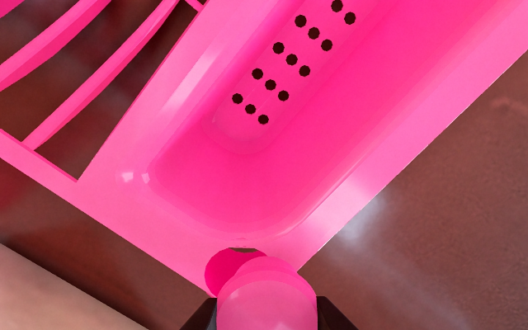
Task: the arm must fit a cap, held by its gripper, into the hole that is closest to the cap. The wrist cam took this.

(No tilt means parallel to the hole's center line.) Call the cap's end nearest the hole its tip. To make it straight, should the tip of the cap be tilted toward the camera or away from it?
The tip should be tilted 10° toward the camera.
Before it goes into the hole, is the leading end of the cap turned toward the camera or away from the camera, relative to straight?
away
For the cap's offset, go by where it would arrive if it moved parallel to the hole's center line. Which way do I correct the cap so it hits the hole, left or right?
left
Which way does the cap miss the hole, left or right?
right
